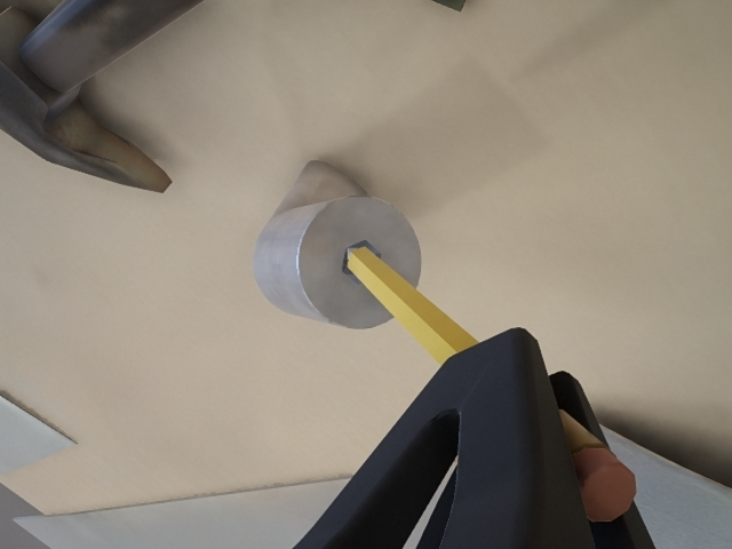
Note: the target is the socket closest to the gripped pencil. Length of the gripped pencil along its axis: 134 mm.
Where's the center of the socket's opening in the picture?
[361, 262]
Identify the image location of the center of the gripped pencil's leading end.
[348, 249]
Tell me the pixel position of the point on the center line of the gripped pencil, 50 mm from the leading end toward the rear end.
[396, 294]
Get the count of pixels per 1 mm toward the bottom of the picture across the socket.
3.6
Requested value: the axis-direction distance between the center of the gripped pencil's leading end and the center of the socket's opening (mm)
2.8 mm
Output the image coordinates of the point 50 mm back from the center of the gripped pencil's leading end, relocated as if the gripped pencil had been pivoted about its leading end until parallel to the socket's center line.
[431, 246]
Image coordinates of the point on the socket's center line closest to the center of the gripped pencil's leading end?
[365, 262]
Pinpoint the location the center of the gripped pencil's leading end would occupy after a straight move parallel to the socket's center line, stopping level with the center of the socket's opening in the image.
[345, 249]
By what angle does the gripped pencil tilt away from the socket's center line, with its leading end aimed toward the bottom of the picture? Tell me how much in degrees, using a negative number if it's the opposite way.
-12
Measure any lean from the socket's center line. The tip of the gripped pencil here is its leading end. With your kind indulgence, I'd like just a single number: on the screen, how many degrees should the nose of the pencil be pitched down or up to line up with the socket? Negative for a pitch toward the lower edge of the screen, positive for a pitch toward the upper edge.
-12°
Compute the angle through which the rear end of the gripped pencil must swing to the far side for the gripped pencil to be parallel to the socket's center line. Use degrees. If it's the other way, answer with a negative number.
9
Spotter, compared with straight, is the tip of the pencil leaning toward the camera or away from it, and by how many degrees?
Away from the camera, 9°
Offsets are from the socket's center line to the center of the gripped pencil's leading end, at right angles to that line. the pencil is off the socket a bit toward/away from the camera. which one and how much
toward, 4.9 mm
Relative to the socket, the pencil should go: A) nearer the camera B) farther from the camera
B
